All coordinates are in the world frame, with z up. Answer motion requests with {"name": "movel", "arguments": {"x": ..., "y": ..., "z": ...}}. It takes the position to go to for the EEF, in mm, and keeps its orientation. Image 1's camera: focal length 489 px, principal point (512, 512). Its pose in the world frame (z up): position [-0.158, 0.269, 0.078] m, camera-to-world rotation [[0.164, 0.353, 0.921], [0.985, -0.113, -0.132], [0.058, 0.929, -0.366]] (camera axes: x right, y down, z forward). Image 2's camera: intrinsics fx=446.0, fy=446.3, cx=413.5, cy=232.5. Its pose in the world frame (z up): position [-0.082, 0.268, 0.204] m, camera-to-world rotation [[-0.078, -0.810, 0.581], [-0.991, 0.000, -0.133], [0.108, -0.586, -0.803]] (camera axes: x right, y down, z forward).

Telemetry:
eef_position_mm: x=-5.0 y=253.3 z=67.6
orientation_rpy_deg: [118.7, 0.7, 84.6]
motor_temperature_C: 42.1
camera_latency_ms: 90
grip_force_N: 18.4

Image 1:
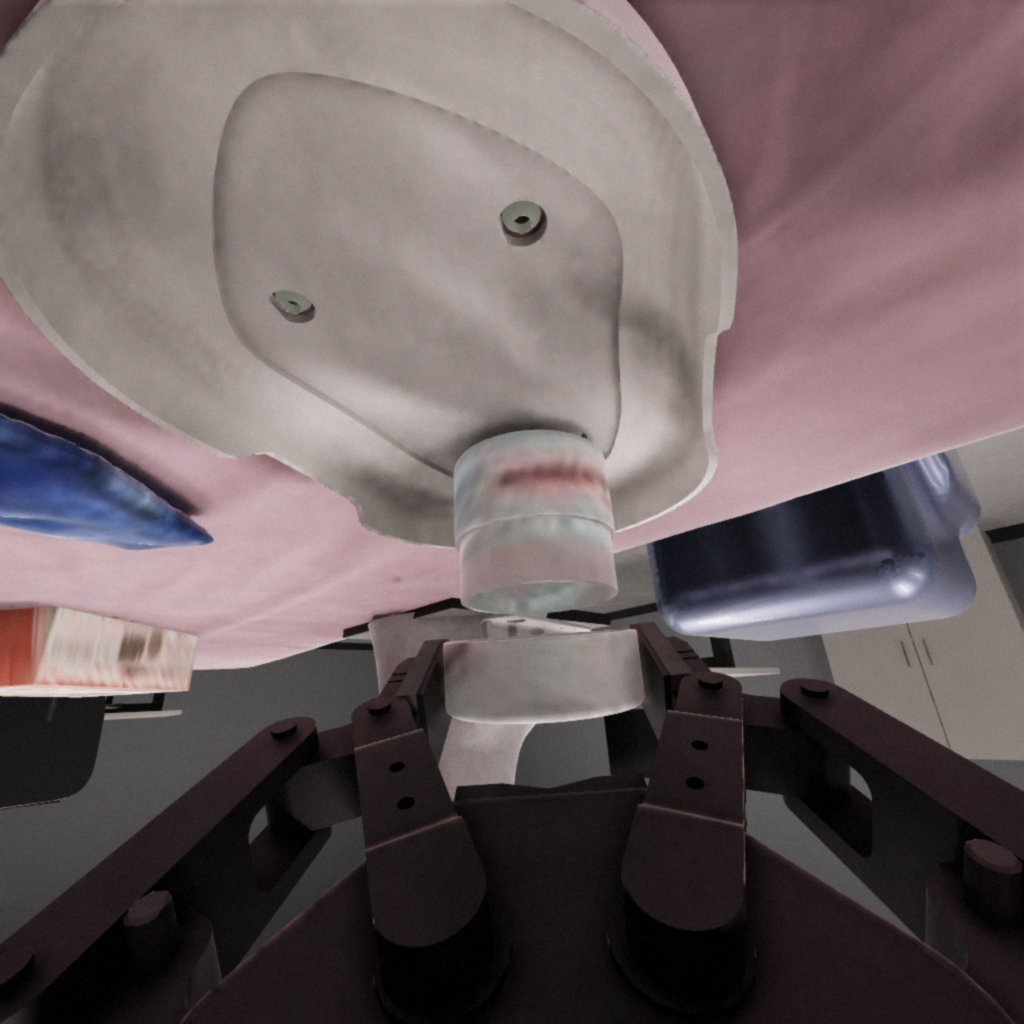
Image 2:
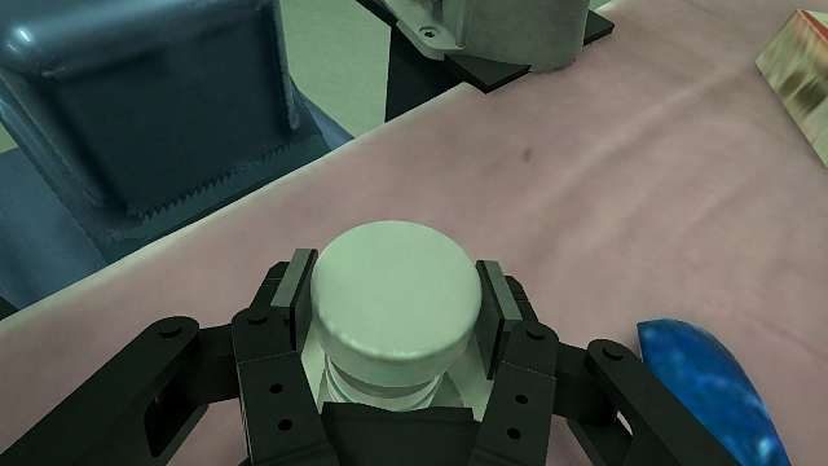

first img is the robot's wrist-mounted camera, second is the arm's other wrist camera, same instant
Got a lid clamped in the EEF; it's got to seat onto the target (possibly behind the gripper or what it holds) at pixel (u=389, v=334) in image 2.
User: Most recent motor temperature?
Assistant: 42.1 C
